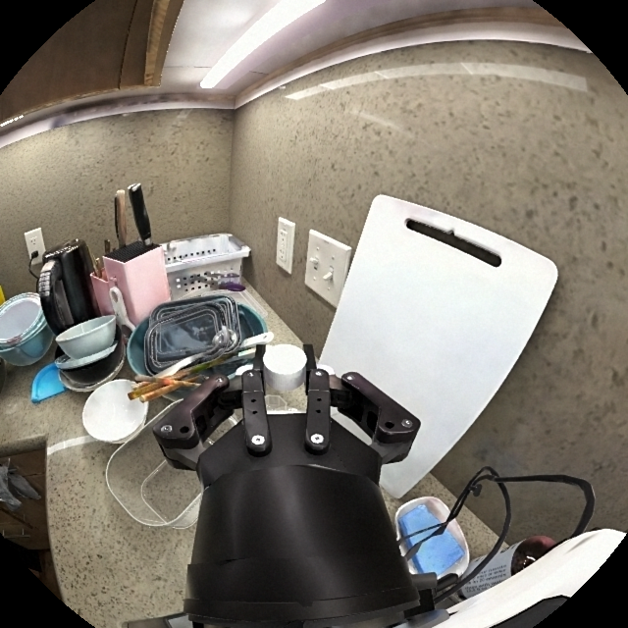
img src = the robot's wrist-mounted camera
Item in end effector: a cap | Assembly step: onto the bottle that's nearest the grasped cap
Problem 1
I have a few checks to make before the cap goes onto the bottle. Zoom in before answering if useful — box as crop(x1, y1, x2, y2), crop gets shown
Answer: crop(230, 350, 330, 450)
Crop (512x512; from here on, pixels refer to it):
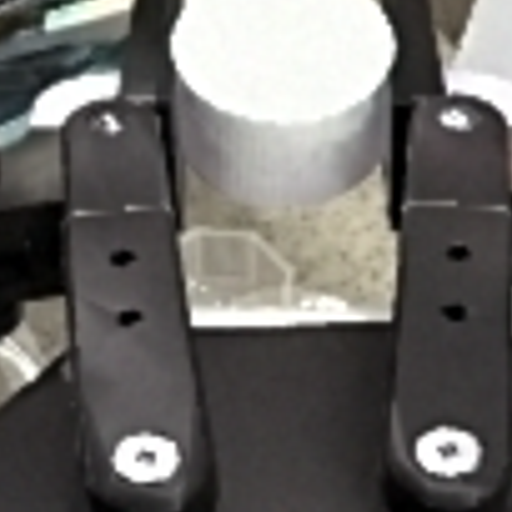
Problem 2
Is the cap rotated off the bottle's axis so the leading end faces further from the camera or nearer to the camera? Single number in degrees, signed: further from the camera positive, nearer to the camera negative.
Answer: 1
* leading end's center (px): (282, 126)
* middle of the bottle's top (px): (218, 285)
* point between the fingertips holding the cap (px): (281, 27)
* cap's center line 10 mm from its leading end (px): (282, 76)
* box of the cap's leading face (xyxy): [176, 52, 389, 208]
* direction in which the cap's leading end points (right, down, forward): [-0.07, 0.83, 0.56]
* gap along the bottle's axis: 34.6 mm
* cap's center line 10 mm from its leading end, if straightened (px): (285, 75)
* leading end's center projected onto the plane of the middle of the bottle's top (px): (276, 275)
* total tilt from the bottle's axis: 2 deg
